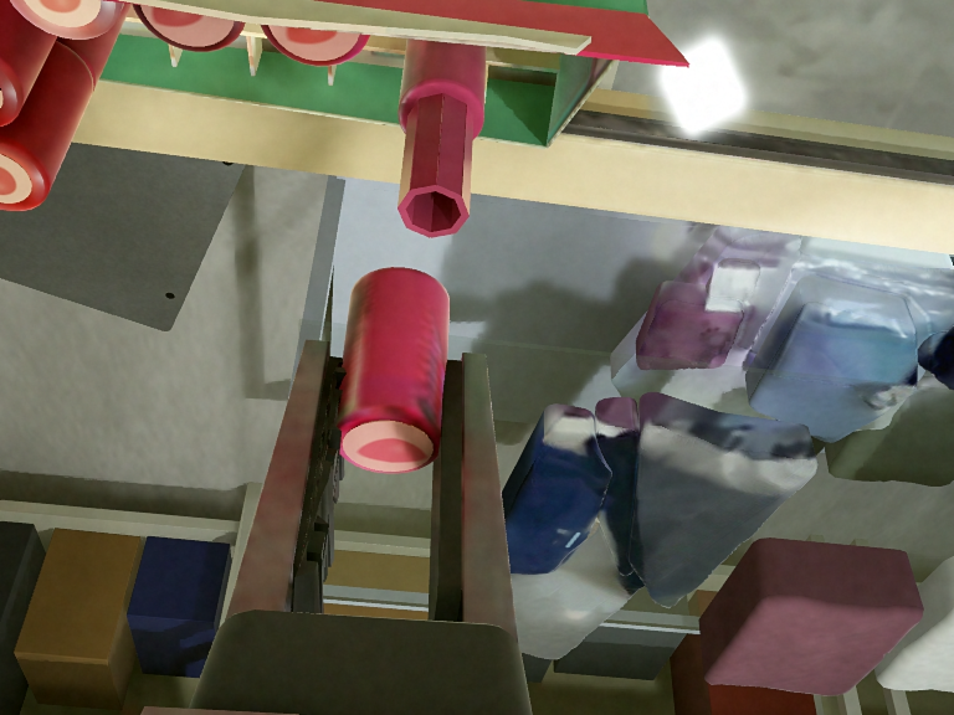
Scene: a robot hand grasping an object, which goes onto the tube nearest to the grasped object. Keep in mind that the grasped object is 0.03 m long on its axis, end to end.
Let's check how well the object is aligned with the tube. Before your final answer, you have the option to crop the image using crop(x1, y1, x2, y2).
crop(170, 140, 570, 540)
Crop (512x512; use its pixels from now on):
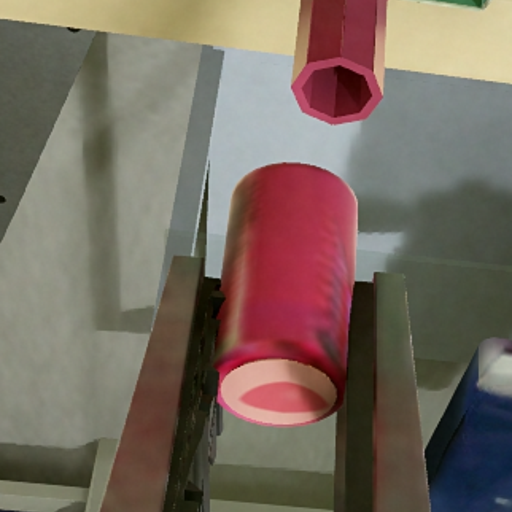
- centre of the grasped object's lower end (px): (294, 204)
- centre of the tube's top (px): (337, 92)
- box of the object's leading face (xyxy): [230, 160, 357, 244]
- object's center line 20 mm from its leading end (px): (284, 324)
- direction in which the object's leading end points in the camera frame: [0.02, -0.78, 0.62]
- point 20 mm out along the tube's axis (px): (329, 196)
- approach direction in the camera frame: [0.03, -0.77, 0.64]
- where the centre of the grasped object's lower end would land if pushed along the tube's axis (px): (304, 109)
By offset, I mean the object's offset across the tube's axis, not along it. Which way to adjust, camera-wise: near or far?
Near.
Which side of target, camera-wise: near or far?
Far.
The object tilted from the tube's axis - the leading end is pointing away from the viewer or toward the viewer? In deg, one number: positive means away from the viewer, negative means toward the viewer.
-0.9
